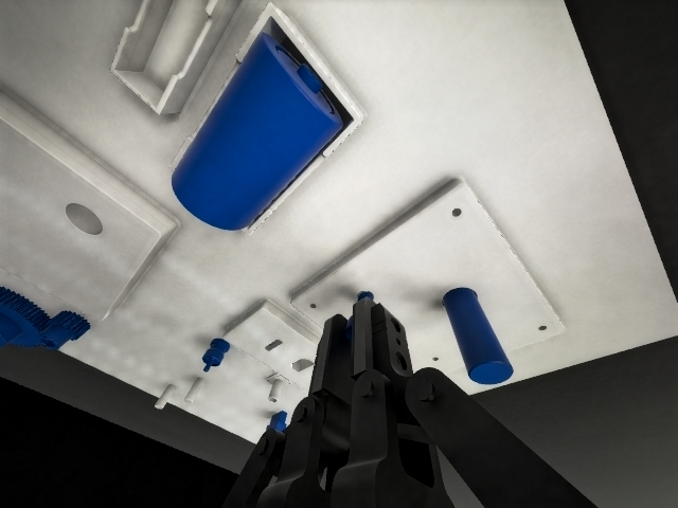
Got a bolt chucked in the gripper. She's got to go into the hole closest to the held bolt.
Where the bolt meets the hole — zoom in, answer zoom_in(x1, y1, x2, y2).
zoom_in(290, 240, 400, 350)
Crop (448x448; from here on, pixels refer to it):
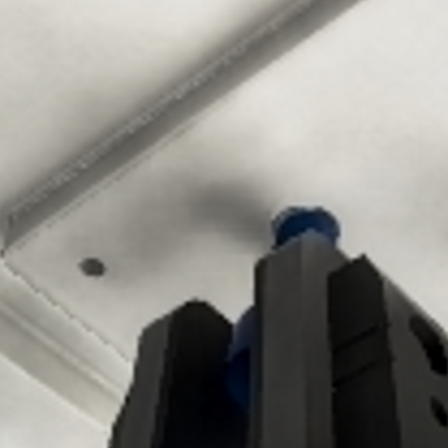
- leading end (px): (306, 236)
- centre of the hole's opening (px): (305, 230)
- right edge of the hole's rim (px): (338, 231)
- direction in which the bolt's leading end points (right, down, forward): [0.20, -0.43, 0.88]

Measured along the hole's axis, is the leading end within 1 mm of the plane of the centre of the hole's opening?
yes
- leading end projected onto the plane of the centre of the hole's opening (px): (306, 231)
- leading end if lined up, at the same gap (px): (305, 235)

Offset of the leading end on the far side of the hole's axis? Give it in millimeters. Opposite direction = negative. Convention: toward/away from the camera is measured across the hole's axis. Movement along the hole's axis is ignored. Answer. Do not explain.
+0.1

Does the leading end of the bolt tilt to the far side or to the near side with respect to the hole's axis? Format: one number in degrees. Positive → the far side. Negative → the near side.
+7
